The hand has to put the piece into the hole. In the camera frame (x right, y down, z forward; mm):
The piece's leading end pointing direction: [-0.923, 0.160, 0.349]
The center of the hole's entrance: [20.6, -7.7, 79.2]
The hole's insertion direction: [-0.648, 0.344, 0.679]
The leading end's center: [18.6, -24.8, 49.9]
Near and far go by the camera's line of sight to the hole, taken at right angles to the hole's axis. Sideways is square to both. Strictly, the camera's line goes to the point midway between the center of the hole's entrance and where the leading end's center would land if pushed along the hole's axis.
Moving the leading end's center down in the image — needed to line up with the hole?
Yes
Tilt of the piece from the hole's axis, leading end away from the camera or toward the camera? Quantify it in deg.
Toward, 20 degrees
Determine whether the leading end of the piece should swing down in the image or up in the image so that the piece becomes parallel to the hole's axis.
Down
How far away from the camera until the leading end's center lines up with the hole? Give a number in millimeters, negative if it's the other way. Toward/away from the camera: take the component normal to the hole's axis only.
16
